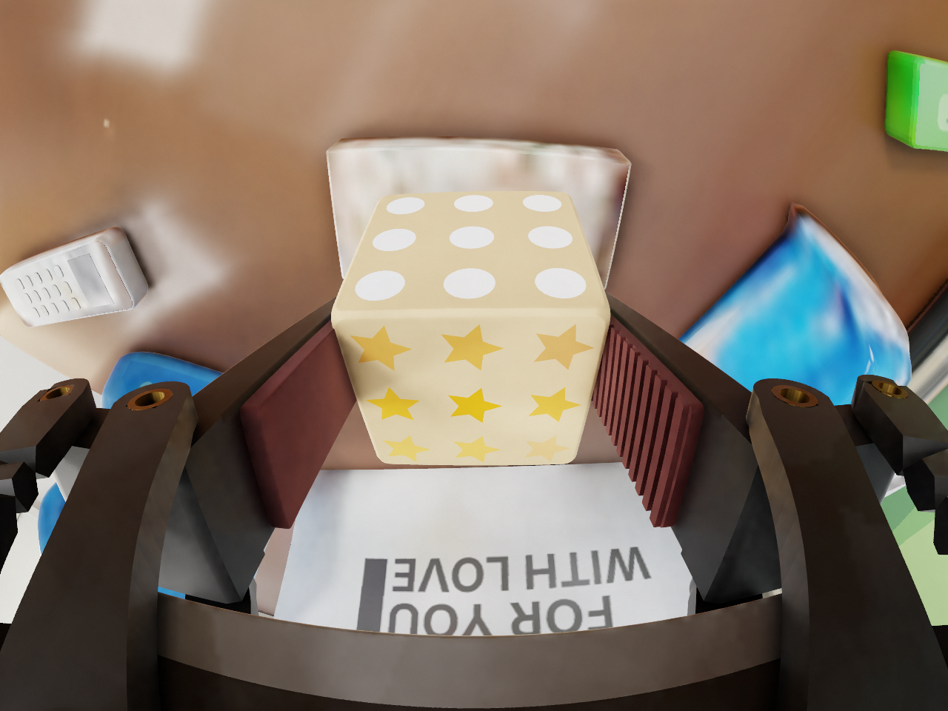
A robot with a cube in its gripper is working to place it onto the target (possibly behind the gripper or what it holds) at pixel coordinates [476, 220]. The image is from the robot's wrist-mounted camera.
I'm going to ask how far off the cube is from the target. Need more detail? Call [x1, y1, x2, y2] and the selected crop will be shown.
[160, 90, 710, 640]
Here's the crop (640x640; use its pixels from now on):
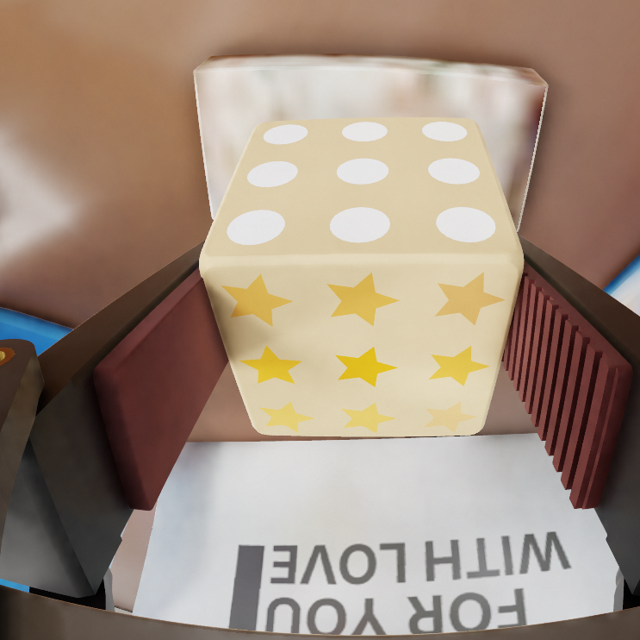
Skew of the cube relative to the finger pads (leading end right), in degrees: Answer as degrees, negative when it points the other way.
1
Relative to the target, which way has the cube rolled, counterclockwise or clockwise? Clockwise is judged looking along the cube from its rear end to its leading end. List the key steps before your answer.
Across its leading end, its midline runs from (269, 210) to (468, 207)
Matched to the target, that would run from (268, 205) to (468, 212)
So it's rolled about 3° counterclockwise
=> counterclockwise
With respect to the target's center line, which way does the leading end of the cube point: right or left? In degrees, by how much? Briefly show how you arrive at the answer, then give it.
Leading end at (368, 207)
50 mm back along its center line: (364, 344)
If it were straight, that would be at (362, 331)
The difference has a component of 2.4 px right
At about 4.89 px/mm, that's 2.4 / 4.89 = 0.5 mm
Its rear end leans asin(0.5 / 50) = 1° that way, so its leading end points left
=> left, 1°
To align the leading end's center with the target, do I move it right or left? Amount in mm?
left, 1.2 mm
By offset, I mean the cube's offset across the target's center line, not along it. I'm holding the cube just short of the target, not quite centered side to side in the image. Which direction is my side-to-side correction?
Leftward.
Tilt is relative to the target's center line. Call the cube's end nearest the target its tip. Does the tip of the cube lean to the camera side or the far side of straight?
It leans to the camera side, by 4°.
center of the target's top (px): (367, 151)
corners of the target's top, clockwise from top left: (191, 69), (550, 83), (519, 234), (210, 221)
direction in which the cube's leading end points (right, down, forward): [0.02, -0.71, 0.71]
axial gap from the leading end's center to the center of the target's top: 38.1 mm
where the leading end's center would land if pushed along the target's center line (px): (371, 152)
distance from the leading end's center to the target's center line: 1.3 mm
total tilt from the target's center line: 4°
